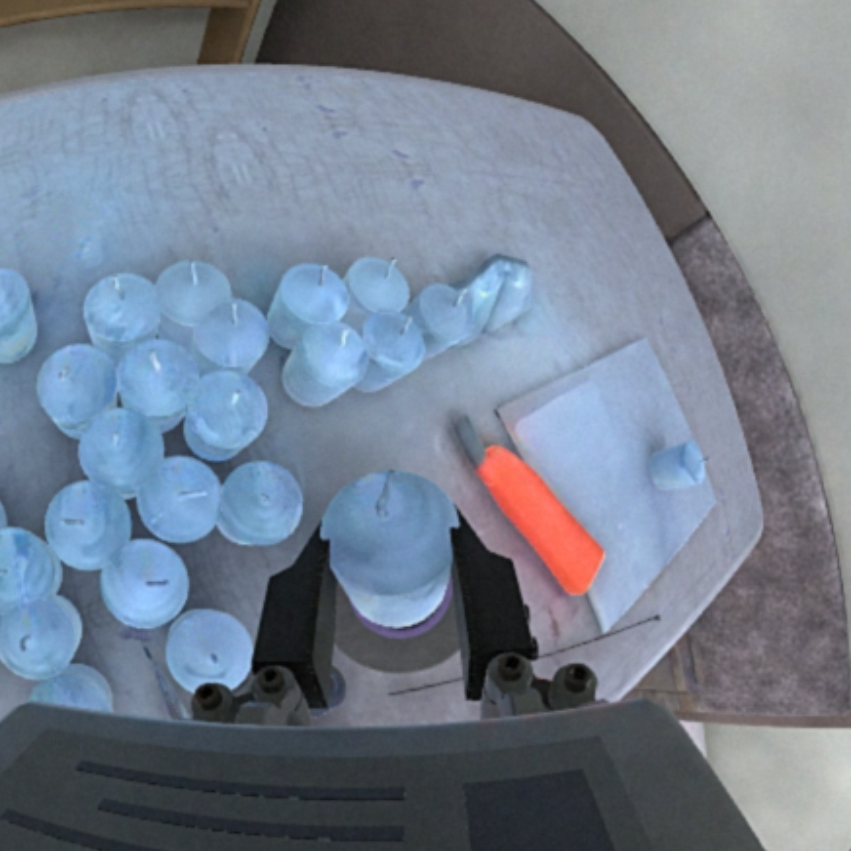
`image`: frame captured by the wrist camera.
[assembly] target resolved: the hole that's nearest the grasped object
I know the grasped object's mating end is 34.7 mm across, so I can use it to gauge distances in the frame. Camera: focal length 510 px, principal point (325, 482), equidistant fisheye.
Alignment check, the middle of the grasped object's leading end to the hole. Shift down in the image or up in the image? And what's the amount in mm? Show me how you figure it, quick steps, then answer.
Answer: Leading end at (397, 582), hole at (400, 586)
Gap along the axis ≈ 34.5 mm
Pushed straight in, it lands at (401, 592)
Its miss has a component of 6.2 px down in the image
Scale that way ≈ 2.43 px/mm
Offset = 6.2 / 2.43 = 2.6 mm
Final answer: 2.6 mm up

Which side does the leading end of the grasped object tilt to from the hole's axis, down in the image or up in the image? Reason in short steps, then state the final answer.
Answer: Leading end at (397, 582)
50 mm back along its center line: (386, 510)
If it were straight, that would be at (387, 557)
The difference has a component of 48.6 px up in the image
At about 3.93 px/mm, that's 48.6 / 3.93 = 12.4 mm
Its tail end leans asin(12.4 / 50) = 14° that way, so its leading end points down in the image
Final answer: down

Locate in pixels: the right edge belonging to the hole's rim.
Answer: (444, 584)

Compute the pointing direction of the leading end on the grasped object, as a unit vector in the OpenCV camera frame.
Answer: [0.18, 0.54, 0.83]
